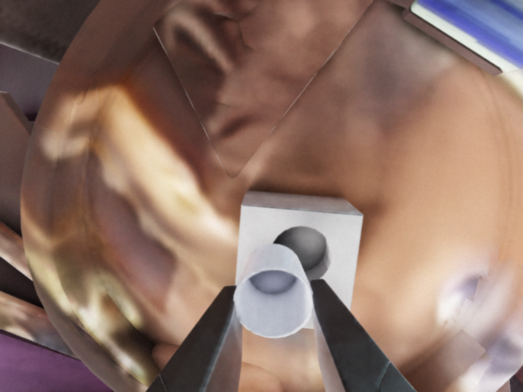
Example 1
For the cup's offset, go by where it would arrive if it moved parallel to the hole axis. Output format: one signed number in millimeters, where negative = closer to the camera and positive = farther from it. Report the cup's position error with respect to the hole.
-1.7

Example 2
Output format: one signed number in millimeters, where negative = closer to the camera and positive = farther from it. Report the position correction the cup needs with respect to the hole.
1.7

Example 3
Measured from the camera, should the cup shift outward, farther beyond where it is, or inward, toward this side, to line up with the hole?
Outward

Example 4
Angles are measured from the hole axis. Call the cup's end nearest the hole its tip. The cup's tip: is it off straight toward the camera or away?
Toward, by 7°.

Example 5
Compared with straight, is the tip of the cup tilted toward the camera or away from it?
The tip is tilted 7° toward the camera.

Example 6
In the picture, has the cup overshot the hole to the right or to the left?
It has overshot to the left.

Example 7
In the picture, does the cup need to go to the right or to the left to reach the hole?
It needs to go to the right.
